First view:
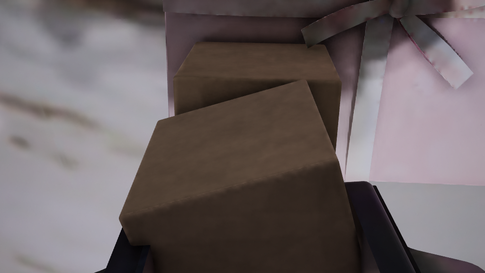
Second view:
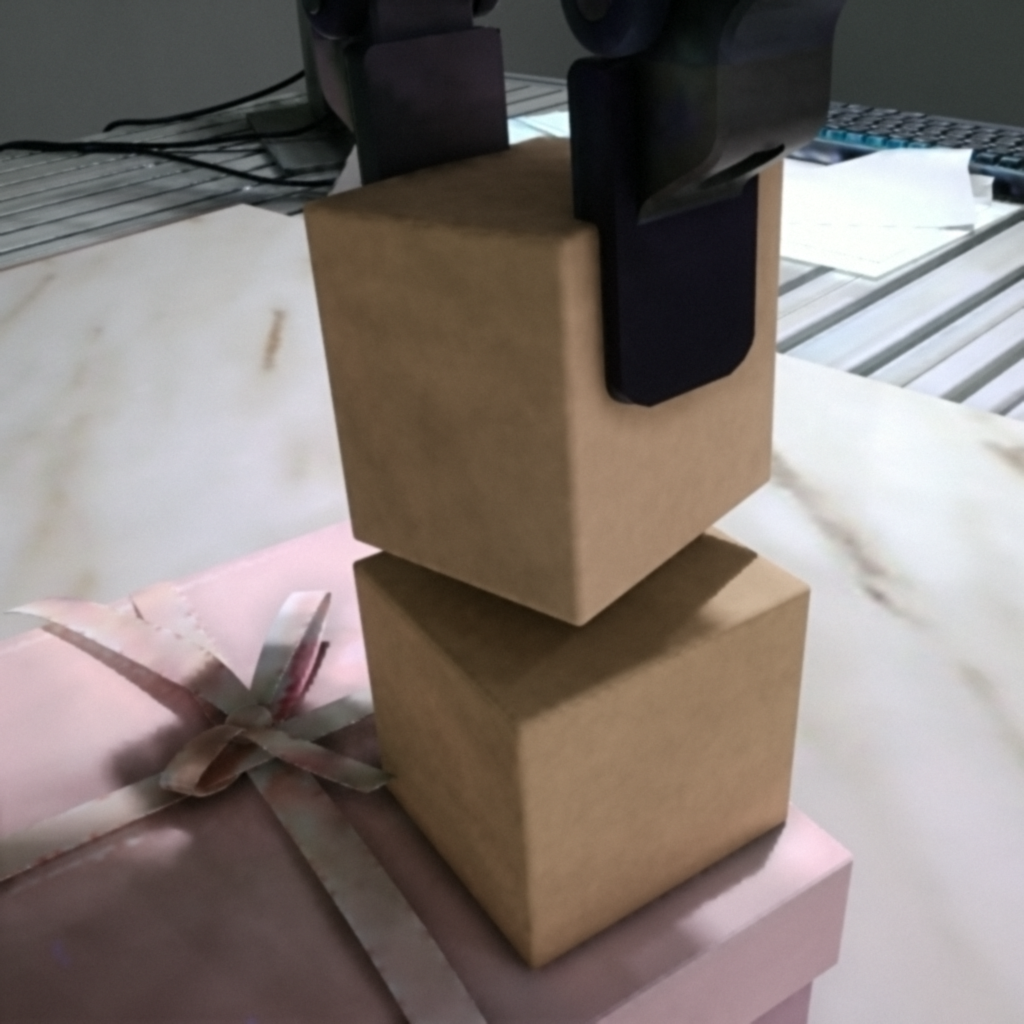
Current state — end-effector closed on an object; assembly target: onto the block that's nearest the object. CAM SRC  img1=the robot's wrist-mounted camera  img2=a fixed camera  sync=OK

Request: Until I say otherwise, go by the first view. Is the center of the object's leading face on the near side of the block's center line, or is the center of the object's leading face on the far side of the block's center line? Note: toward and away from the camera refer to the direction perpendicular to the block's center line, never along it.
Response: Near side

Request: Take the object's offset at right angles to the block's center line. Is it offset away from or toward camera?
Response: Toward

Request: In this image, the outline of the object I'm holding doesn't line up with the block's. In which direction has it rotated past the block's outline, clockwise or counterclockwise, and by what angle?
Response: Counterclockwise, 17°.

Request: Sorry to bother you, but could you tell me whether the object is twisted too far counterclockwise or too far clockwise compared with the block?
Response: Counterclockwise

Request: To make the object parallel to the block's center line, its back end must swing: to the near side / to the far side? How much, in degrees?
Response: 1° to the near side

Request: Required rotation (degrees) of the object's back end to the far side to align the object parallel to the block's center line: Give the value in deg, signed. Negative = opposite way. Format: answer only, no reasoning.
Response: -1

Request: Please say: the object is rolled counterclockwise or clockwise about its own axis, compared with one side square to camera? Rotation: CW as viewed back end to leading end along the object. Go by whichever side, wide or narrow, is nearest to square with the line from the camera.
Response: Counterclockwise

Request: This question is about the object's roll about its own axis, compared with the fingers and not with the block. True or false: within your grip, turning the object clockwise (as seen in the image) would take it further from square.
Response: False

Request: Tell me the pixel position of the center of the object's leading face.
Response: x=254, y=176

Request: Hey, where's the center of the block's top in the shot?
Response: x=254, y=162

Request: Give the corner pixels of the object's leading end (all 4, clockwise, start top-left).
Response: x=156, y=119, x=305, y=77, x=344, y=228, x=211, y=260

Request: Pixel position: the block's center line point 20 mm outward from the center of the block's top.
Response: x=252, y=194

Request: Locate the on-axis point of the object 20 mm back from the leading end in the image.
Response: x=257, y=214

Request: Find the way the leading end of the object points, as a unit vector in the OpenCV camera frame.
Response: [0.00, -0.40, 0.92]

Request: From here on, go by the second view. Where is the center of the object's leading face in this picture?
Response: x=566, y=510

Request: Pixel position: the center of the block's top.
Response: x=573, y=571

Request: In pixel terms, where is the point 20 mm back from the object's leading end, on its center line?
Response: x=559, y=384

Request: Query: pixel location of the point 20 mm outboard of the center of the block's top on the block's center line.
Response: x=570, y=456

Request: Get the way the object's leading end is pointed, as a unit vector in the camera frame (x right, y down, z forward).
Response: [0.07, 0.88, 0.46]

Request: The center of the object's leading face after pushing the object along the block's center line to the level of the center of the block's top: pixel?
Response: x=568, y=572

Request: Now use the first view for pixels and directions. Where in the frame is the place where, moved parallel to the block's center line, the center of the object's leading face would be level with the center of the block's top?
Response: x=255, y=159
